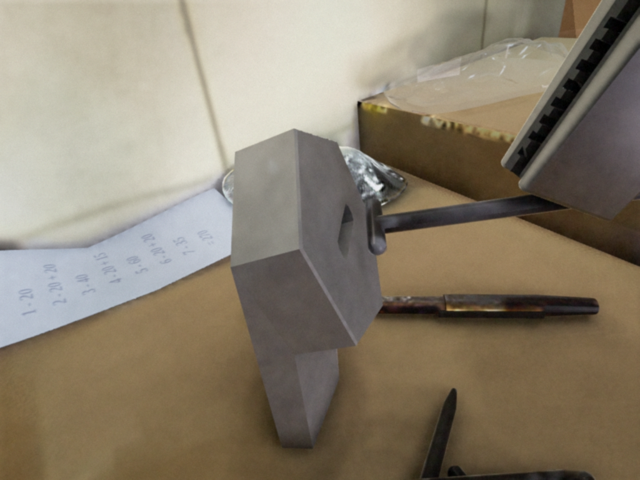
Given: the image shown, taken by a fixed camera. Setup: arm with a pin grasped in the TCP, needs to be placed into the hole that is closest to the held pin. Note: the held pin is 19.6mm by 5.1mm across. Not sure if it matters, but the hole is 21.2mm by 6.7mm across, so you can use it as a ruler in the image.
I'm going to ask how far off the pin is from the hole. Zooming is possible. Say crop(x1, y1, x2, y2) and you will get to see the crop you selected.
crop(280, 70, 580, 370)
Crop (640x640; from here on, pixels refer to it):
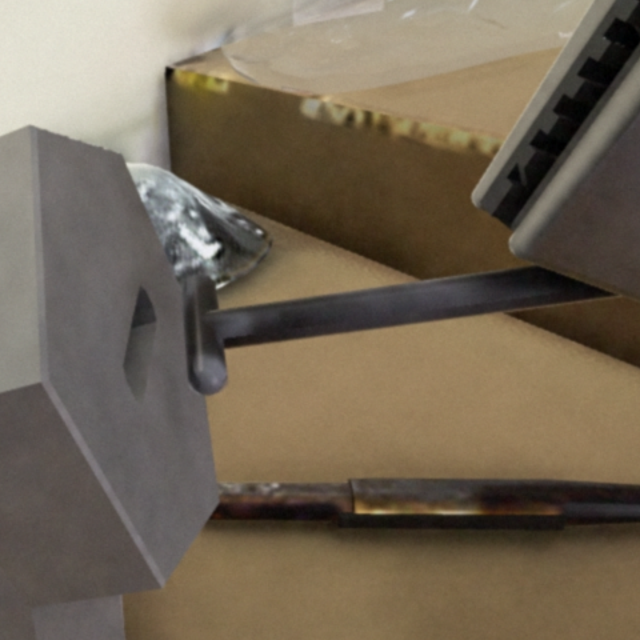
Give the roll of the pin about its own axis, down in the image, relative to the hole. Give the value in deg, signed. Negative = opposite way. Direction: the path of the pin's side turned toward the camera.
9
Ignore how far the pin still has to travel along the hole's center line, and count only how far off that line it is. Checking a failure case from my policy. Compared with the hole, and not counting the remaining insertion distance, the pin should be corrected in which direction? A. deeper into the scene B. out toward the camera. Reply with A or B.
A
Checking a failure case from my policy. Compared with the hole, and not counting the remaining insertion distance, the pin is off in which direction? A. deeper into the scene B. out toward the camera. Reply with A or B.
B
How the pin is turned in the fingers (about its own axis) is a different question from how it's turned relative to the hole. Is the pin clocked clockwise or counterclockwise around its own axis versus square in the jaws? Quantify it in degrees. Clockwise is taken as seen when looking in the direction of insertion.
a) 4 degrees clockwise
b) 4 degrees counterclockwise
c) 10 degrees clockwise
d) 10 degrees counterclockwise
d
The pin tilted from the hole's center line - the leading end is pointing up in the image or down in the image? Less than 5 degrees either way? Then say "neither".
Up
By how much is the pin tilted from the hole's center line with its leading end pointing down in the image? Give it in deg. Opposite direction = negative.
-7
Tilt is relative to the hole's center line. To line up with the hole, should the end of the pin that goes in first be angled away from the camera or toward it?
away
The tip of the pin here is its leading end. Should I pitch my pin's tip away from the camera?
Yes.
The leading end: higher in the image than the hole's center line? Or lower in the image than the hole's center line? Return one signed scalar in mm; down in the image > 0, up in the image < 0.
0.6
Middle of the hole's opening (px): [141, 341]
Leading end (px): [184, 334]
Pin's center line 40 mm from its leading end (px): [523, 288]
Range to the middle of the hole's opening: 10.9 cm
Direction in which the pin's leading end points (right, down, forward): [-0.98, 0.13, 0.17]
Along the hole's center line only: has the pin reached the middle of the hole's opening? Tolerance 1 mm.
No
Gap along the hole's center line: 6.9 mm
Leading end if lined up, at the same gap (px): [189, 328]
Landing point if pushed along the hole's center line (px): [134, 348]
